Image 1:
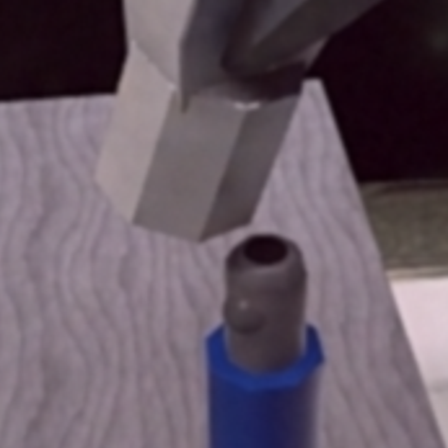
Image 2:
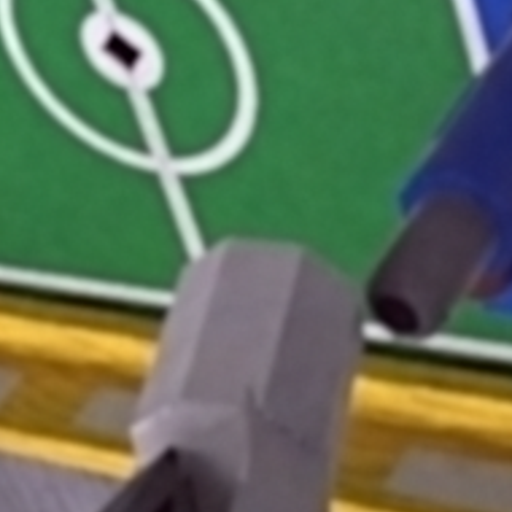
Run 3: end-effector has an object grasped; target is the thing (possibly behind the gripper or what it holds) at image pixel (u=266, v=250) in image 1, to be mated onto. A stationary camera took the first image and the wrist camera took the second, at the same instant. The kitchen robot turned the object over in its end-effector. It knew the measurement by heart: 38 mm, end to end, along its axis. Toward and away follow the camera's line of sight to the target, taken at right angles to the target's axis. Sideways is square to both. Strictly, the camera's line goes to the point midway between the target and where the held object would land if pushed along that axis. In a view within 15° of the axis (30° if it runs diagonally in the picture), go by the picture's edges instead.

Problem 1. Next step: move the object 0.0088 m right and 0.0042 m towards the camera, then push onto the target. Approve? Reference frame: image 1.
Not yet. Tilt the object's back end 15.1° left and 7.1° away from the camera, pivoting on its leading end. Then make that move, and slide it straight on.
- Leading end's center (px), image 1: [177, 181]
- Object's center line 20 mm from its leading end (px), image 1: [229, 27]
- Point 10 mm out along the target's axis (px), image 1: [267, 169]
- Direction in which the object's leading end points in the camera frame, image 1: [-0.28, 0.72, 0.64]
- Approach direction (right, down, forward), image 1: [-0.01, 0.82, 0.57]
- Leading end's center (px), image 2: [275, 299]
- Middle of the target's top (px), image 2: [397, 315]
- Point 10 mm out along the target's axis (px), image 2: [347, 391]
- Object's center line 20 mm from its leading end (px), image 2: [223, 489]
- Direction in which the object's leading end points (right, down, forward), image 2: [0.23, -0.63, 0.74]
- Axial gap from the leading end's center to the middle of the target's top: 0.0056 m
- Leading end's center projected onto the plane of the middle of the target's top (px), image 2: [304, 259]
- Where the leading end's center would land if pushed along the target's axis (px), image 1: [178, 225]
